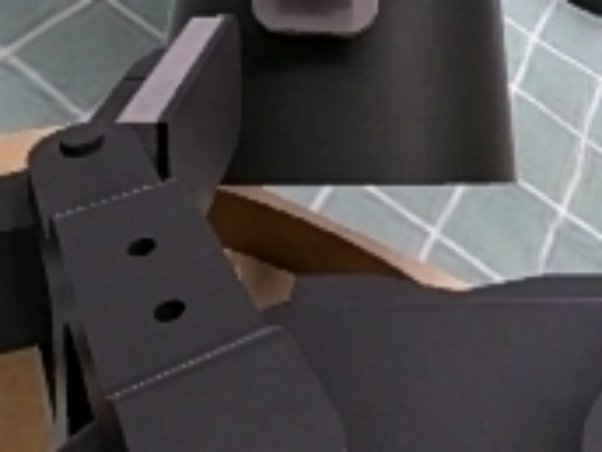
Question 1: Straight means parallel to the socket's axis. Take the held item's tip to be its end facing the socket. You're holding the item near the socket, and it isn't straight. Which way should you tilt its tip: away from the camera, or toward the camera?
away
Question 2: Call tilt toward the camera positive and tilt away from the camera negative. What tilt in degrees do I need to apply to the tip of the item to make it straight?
-7.4°
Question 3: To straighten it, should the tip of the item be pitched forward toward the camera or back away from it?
The tip should be pitched back away from the camera.
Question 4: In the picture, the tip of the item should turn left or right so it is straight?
left
